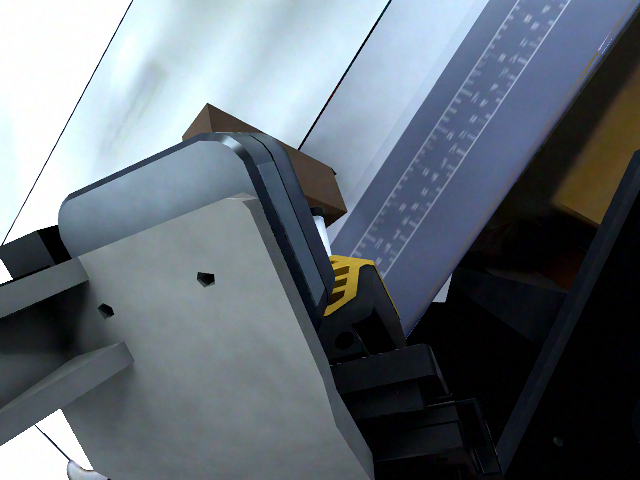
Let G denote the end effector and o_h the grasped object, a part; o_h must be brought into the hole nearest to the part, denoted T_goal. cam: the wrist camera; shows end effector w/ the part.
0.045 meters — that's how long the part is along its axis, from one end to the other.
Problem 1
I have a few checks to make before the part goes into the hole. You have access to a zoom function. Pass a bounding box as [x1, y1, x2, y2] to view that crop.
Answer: [270, 160, 370, 260]
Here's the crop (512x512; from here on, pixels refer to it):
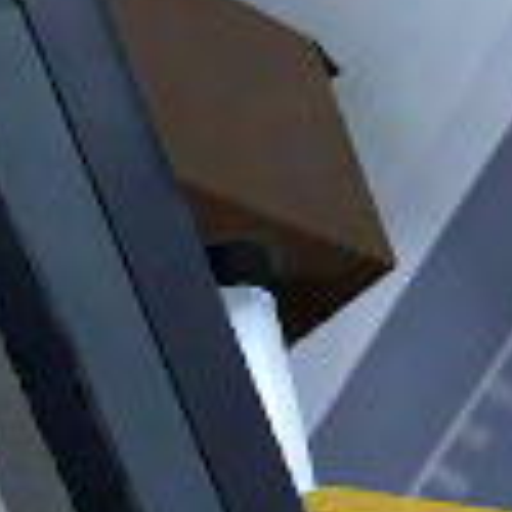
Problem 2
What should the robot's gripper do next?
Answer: Swing the part's tail end 6° right, pivoting on its leading end. Shift the part 4 mm to the near side. Then slide it straight in.
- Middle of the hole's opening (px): (222,272)
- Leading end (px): (234,307)
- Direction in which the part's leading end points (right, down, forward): [-0.15, -0.86, 0.49]
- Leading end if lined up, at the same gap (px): (226,285)
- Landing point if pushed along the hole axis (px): (230,294)
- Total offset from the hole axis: 4 mm
